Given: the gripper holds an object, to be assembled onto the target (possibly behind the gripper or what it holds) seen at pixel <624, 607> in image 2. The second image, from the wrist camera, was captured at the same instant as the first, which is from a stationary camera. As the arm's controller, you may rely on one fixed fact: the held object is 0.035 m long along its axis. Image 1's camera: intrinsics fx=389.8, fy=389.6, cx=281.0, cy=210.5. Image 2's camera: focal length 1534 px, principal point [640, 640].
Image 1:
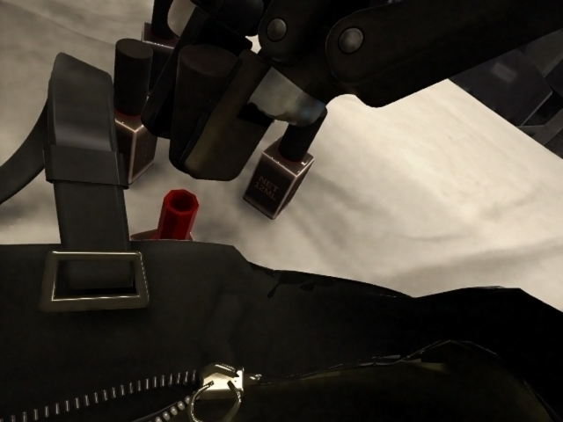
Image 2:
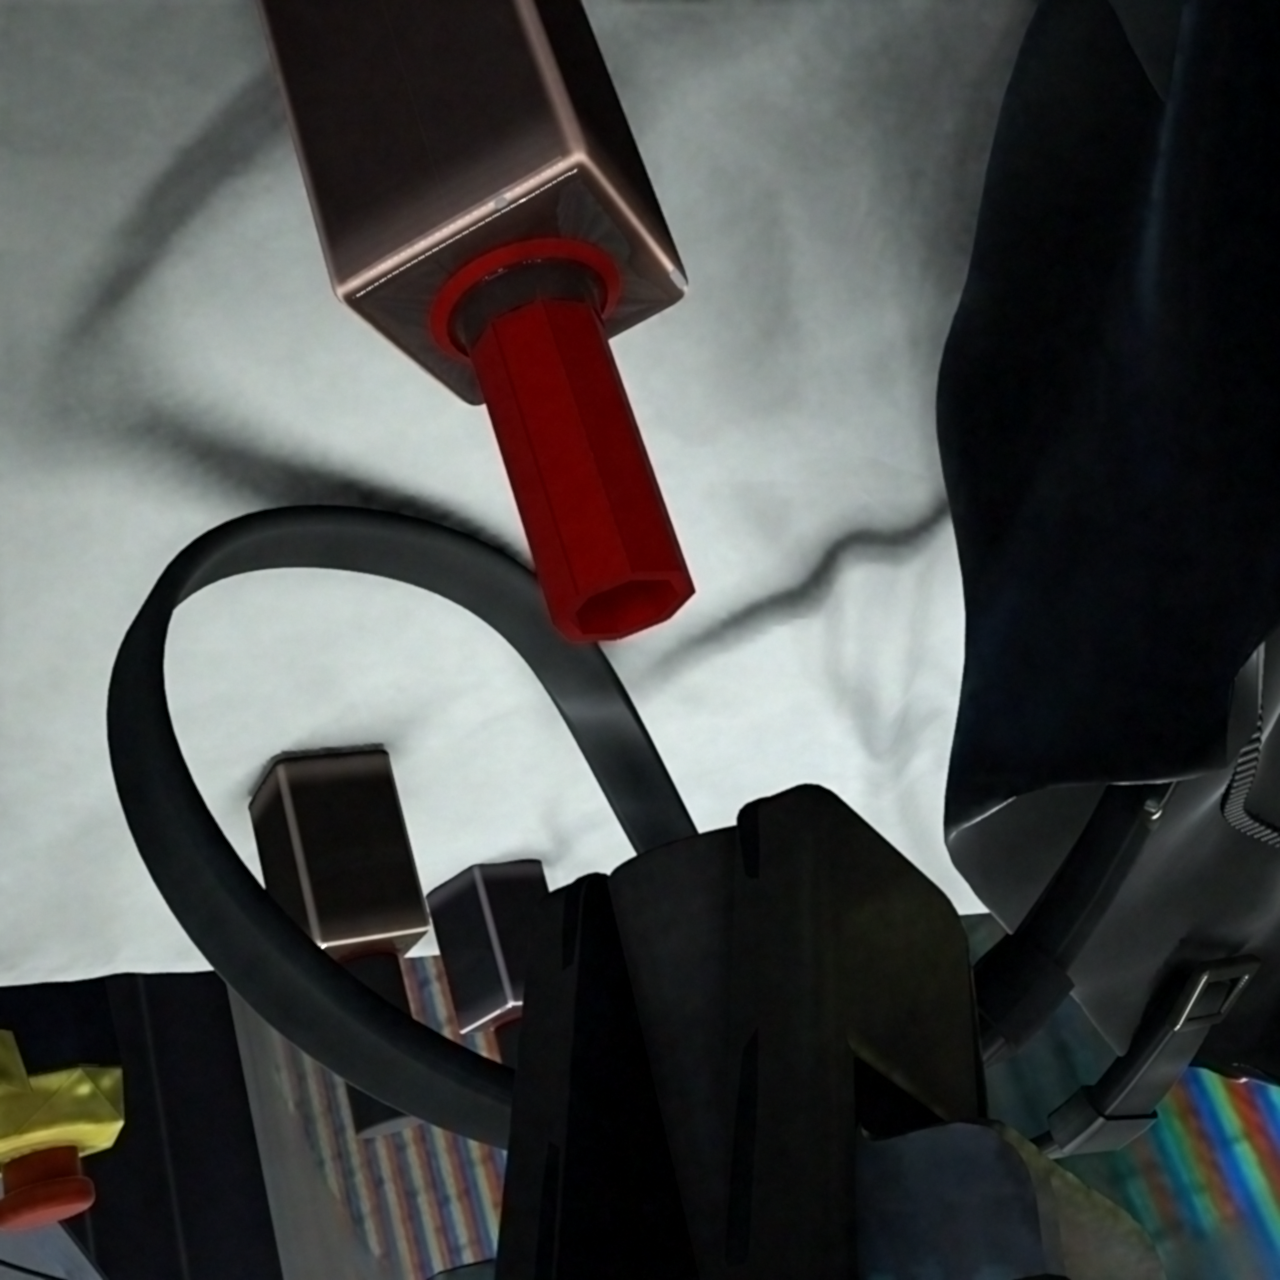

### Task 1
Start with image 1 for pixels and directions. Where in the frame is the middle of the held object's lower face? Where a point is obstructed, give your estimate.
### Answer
[195, 158]
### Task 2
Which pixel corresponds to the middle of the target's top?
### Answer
[181, 201]
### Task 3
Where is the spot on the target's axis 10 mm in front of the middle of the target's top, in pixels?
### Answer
[186, 183]
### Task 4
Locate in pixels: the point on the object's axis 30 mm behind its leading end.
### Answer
[209, 75]
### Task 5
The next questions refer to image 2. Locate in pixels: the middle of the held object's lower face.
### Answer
[710, 852]
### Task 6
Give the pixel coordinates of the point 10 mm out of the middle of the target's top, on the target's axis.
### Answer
[659, 712]
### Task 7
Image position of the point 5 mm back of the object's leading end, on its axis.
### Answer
[726, 914]
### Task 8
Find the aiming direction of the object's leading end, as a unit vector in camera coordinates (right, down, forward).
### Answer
[-0.23, -0.91, 0.33]
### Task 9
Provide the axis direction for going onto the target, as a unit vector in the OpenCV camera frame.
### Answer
[-0.29, -0.87, 0.39]
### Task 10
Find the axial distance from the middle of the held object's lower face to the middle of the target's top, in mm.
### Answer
22.7 mm
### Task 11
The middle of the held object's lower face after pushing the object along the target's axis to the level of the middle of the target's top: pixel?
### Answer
[628, 603]
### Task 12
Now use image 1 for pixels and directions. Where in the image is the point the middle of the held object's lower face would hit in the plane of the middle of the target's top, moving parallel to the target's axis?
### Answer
[183, 202]
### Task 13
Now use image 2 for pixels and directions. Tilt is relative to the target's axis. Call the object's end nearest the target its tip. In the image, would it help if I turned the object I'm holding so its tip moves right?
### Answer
No
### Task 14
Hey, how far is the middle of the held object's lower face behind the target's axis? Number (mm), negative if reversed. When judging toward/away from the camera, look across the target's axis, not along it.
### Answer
-0.6
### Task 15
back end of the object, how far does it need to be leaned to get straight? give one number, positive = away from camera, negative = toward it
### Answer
-4°
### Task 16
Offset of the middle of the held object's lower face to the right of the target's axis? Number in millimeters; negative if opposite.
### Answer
0.4
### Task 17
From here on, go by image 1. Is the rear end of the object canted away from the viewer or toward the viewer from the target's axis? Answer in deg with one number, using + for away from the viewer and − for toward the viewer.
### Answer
3
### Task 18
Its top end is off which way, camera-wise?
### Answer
Away from the camera.
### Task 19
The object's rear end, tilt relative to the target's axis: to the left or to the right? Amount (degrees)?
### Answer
left, 4°
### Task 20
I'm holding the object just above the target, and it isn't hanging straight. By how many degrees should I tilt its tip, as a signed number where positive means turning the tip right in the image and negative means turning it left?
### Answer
-4°
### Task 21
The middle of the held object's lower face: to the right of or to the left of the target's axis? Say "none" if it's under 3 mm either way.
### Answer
none
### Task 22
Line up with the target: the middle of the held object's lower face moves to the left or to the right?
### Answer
left
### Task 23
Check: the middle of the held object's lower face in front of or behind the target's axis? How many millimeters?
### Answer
in front, 0.2 mm
